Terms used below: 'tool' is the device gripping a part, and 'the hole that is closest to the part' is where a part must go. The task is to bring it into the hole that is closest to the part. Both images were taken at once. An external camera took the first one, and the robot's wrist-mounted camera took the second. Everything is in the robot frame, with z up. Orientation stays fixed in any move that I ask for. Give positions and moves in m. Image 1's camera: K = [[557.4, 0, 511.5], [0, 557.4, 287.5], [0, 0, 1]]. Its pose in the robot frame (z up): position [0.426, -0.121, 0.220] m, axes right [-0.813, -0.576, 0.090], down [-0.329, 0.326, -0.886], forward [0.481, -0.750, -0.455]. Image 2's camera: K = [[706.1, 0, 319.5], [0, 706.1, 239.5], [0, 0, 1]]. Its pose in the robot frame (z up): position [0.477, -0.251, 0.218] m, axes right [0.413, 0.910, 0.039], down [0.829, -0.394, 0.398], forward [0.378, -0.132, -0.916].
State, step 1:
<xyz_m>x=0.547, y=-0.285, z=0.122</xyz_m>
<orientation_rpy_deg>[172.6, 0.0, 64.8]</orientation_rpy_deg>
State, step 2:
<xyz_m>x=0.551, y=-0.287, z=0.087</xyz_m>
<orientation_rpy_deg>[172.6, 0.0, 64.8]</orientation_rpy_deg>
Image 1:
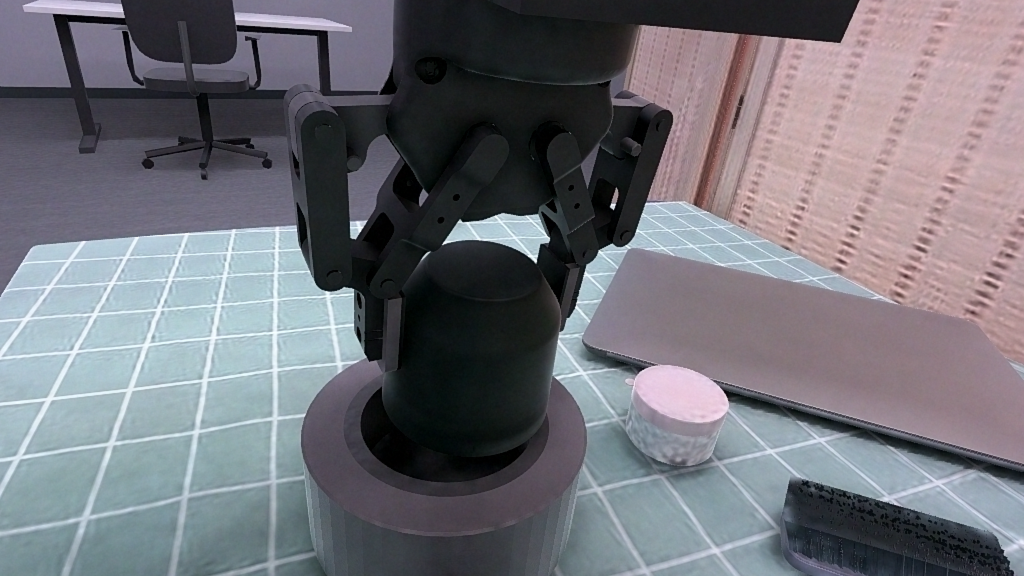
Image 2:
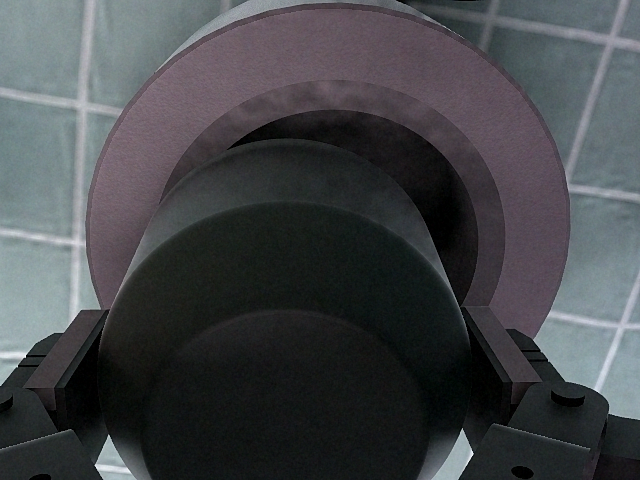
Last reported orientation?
[172.6, 0.0, 64.8]
